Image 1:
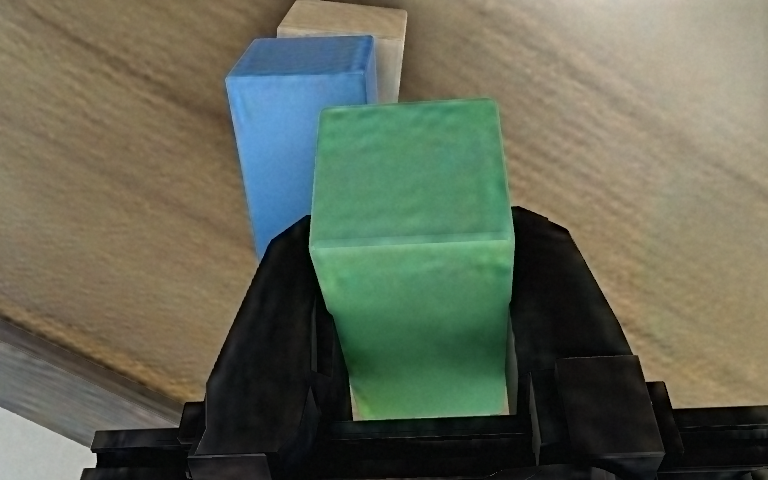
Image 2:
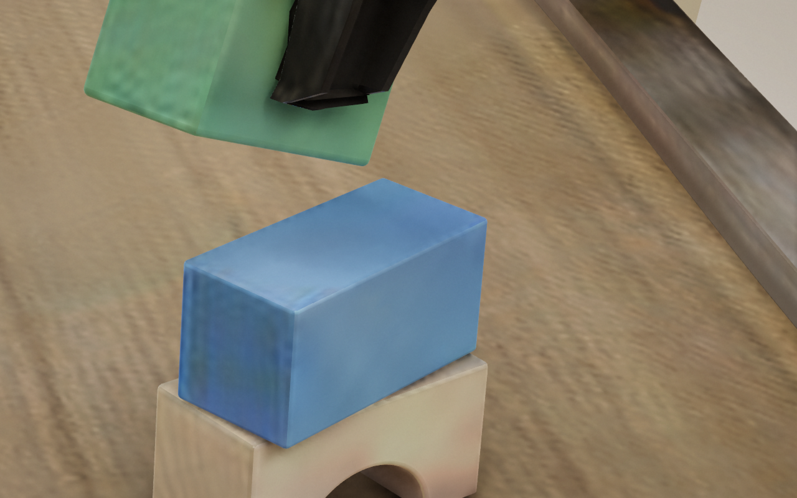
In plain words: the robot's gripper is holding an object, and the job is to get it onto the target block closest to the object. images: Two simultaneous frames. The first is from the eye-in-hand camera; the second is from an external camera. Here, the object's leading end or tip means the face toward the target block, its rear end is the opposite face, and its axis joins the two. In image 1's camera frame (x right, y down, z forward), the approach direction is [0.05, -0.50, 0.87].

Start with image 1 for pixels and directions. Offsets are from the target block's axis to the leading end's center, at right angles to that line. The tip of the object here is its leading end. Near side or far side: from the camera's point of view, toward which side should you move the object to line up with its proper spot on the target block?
Far side
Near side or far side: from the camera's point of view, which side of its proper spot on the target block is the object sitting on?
Near side
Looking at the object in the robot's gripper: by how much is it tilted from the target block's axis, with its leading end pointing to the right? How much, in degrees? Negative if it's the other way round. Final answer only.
-6.6
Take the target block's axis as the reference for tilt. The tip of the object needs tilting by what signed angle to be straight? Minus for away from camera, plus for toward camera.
-22.2°
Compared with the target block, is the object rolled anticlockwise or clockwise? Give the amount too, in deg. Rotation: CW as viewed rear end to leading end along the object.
anticlockwise, 0.8°
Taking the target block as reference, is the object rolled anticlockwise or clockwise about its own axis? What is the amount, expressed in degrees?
anticlockwise, 0.8°
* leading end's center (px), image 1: (417, 210)
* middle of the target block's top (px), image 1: (310, 204)
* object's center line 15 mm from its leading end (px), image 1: (420, 275)
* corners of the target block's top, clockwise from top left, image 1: (222, 76), (364, 69), (385, 314), (266, 317)
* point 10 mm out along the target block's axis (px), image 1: (303, 227)
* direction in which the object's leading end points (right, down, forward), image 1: [0.00, -0.79, 0.61]
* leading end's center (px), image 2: (228, 132)
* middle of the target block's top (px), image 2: (339, 239)
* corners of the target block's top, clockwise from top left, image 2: (179, 261), (378, 173), (492, 218), (296, 311)
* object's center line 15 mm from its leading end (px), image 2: (250, 56)
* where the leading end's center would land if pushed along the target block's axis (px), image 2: (224, 209)
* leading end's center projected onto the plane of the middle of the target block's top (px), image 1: (419, 175)
